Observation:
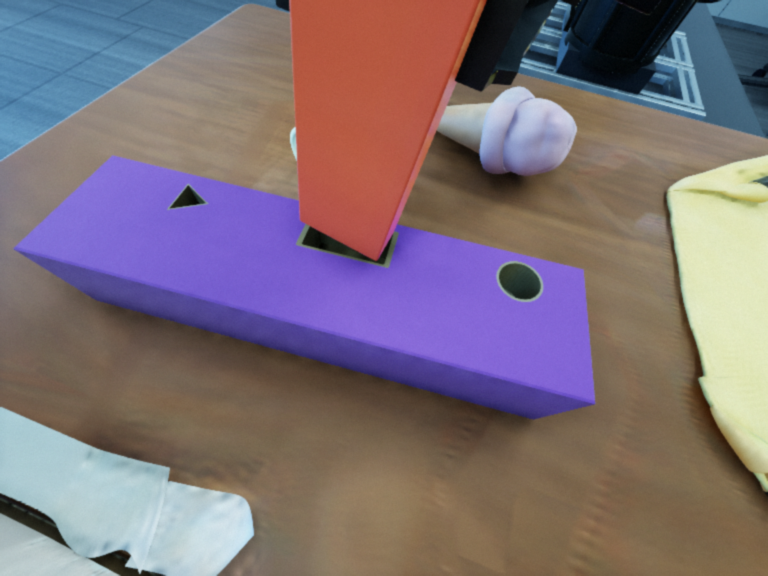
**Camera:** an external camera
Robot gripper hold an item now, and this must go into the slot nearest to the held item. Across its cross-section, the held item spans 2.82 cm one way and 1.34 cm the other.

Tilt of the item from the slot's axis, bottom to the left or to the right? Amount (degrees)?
Left, 7.6°
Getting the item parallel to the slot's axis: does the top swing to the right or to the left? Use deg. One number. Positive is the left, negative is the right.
7.6
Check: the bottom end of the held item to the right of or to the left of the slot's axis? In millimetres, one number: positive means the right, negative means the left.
-0.2
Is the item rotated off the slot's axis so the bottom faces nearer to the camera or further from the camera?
Further
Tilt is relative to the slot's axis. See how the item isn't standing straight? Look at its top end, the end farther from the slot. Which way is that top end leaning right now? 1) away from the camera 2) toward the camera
2
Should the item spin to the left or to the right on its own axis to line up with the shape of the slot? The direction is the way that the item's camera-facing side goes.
Right
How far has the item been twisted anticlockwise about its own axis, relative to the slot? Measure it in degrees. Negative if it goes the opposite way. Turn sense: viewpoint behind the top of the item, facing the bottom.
-10.7
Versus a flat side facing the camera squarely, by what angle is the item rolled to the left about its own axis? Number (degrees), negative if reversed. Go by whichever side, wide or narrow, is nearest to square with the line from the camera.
19.6
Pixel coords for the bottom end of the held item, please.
(347, 227)
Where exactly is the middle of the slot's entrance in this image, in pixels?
(348, 238)
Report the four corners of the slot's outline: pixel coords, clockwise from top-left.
(315, 214), (393, 233), (384, 264), (301, 244)
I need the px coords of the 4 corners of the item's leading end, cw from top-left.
(320, 194), (393, 233), (376, 262), (299, 221)
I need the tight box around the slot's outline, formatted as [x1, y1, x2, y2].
[301, 214, 393, 264]
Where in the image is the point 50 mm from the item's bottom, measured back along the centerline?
(376, 72)
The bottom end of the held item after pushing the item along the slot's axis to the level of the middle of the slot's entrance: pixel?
(348, 237)
